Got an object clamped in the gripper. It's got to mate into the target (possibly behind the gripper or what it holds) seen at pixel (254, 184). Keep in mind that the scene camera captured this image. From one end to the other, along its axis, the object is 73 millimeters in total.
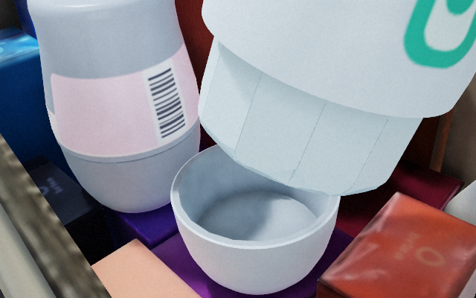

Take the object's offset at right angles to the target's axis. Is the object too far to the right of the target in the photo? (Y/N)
Y
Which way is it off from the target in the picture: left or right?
Right
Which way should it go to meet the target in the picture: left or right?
Left
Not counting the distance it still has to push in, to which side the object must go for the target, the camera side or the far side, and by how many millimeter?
To the far side, 25 mm.
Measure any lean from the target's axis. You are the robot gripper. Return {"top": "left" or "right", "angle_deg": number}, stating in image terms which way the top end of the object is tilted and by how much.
{"top": "right", "angle_deg": 19}
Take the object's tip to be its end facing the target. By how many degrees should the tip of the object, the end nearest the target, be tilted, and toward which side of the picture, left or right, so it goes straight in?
19° to the right
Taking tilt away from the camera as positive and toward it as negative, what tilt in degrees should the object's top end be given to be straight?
-3°
